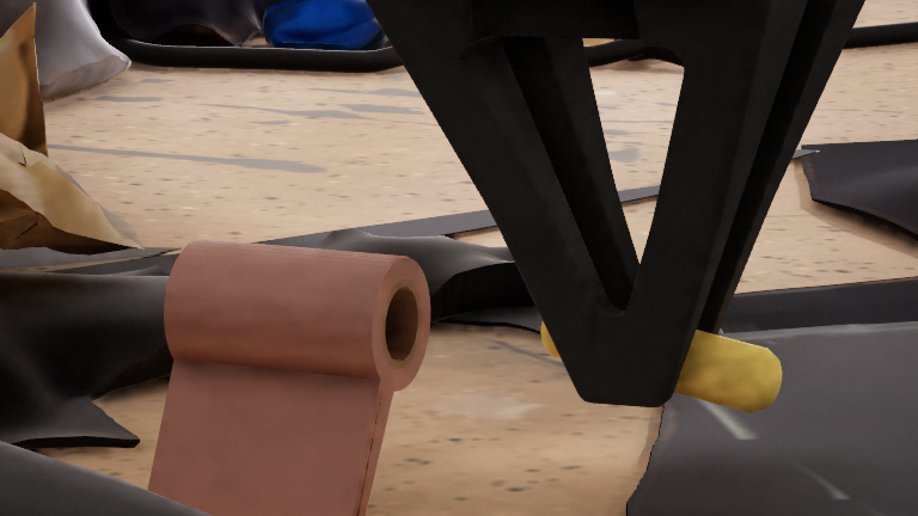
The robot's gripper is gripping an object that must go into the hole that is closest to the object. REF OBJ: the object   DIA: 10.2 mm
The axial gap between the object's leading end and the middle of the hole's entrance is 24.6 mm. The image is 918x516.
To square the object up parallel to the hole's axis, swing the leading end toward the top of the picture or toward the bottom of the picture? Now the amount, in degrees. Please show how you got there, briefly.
Leading end at (547, 323)
30 mm back along its center line: (721, 370)
If it were straight, that would be at (724, 340)
The difference has a component of 30.5 px toward the bottom of the picture
At about 6.42 px/mm, that's 30.5 / 6.42 = 4.8 mm
Its back end leans asin(4.8 / 30) = 9° that way, so its leading end points toward the top of the picture
=> 9° down
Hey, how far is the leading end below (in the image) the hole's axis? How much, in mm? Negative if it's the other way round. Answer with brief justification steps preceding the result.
Leading end at (547, 323), hole at (401, 324)
Gap along the axis ≈ 24.6 mm
Pushed straight in, it lands at (407, 311)
Its miss has a component of 13.6 px toward the top of the picture
Scale that way ≈ 6.18 px/mm
Offset = 13.6 / 6.18 = 2.2 mm
=> -2.2
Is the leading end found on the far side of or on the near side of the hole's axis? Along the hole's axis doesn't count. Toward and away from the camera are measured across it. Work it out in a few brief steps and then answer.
Leading end at (547, 323), hole at (401, 324)
Gap along the axis ≈ 24.6 mm
Pushed straight in, it lands at (407, 311)
Its miss has a component of 4.8 px to the far side
Scale that way ≈ 2.65 px/mm
Offset = 4.8 / 2.65 = 1.8 mm
=> Far side
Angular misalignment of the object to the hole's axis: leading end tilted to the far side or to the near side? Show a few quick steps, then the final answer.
If it were straight, the object would be seen about 67° from end-on
It's seen about 70° from end-on
Its back end leans 70 - 67 = 3° to the far side, so its leading end points to the near side
=> Near side
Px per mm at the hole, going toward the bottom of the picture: 6.2
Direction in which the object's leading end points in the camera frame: [-0.90, -0.24, 0.38]
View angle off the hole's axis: 65°
